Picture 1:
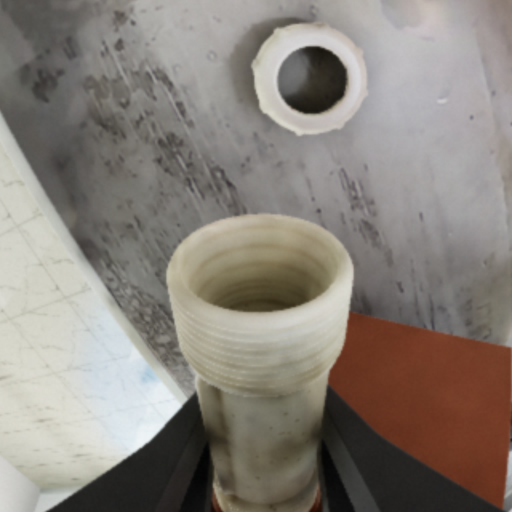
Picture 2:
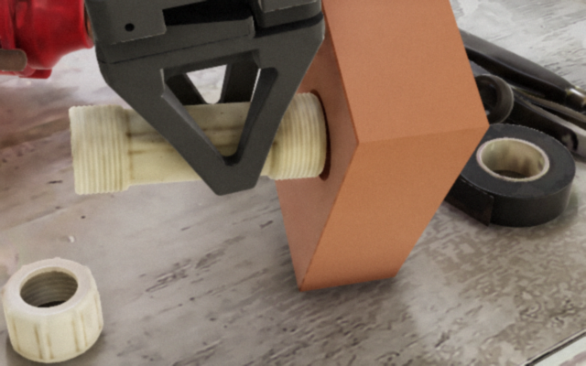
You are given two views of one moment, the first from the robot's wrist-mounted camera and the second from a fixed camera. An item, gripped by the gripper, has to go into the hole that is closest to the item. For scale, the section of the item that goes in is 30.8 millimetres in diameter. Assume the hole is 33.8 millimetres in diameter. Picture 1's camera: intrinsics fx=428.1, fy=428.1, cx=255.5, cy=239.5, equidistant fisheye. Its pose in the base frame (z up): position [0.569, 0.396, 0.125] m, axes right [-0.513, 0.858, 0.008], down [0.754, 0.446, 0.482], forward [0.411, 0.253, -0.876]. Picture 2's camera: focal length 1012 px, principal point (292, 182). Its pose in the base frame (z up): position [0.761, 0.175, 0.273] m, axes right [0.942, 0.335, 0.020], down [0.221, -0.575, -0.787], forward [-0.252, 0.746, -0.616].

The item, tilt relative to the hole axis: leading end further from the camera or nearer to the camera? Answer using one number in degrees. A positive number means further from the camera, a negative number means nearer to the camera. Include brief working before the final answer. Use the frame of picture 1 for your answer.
Leading end at (266, 488)
50 mm back along its center line: (263, 395)
If it were straight, that would be at (260, 385)
The difference has a component of 10.5 px nearer to the camera
At about 3.35 px/mm, that's 10.5 / 3.35 = 3.1 mm
Its rear end leans asin(3.1 / 50) = 4° that way, so its leading end points further from the camera
Answer: 4
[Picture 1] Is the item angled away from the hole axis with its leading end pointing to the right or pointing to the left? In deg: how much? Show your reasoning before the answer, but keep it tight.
Leading end at (266, 488)
50 mm back along its center line: (263, 395)
If it were straight, that would be at (260, 385)
The difference has a component of 2.8 px to the right
At about 4.53 px/mm, that's 2.8 / 4.53 = 0.6 mm
Its rear end leans asin(0.6 / 50) = 1° that way, so its leading end points to the left
Answer: left, 1°
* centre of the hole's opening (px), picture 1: (266, 489)
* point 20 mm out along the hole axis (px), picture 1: (264, 457)
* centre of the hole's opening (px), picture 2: (318, 134)
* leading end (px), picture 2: (315, 134)
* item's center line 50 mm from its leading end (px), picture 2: (178, 143)
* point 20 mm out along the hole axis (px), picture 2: (264, 141)
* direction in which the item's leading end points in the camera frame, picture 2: [0.97, -0.07, 0.23]
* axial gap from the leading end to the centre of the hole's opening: 1.0 mm
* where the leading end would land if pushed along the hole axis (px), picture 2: (318, 134)
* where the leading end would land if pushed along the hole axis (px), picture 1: (266, 490)
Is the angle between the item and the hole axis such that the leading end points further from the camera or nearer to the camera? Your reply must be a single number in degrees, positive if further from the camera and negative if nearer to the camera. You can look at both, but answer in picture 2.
1
